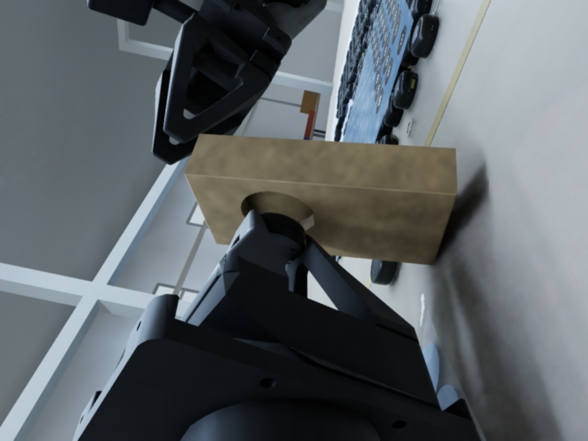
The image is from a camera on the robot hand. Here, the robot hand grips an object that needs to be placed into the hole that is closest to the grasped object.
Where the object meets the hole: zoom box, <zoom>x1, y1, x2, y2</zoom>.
<zoom>220, 120, 360, 260</zoom>
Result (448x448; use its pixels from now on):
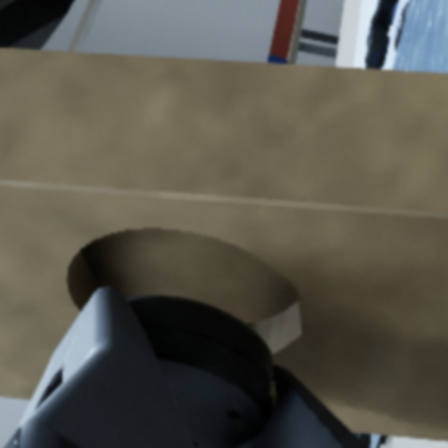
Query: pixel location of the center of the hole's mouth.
(185, 301)
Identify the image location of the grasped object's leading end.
(180, 337)
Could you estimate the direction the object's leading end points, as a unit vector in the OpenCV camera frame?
[0.16, -0.83, 0.54]
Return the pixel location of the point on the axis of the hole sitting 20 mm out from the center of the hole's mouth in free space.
(159, 419)
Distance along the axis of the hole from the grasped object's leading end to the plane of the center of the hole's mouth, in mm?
6.3 mm
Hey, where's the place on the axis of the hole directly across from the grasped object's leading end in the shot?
(177, 337)
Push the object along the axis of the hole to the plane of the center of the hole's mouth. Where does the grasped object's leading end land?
(188, 301)
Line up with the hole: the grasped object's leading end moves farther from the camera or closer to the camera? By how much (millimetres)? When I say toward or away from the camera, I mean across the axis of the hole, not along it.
Farther, 0.2 mm
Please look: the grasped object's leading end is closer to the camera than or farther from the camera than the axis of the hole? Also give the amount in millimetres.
Closer, 0.2 mm
